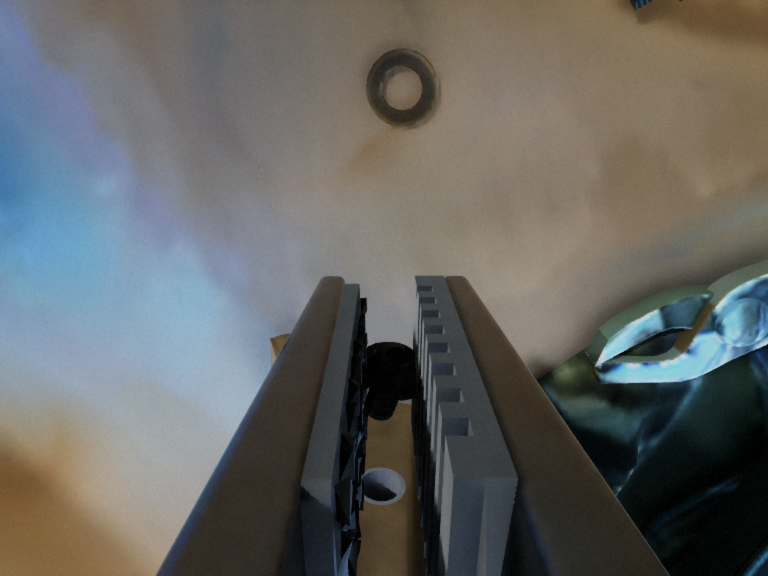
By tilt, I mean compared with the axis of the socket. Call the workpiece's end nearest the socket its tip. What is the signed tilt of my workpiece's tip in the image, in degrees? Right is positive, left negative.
-12°
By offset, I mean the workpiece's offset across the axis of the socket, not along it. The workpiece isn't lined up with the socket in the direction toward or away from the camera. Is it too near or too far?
Too near
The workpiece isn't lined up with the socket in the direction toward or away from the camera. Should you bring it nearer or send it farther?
Farther
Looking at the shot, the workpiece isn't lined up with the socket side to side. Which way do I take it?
Right
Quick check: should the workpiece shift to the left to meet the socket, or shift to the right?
It should shift to the right.
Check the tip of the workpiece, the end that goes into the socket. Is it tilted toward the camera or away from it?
Away from it
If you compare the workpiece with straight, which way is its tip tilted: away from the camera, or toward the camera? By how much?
Away from the camera, 16 degrees
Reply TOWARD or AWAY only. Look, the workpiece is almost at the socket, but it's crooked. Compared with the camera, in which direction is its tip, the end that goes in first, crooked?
AWAY
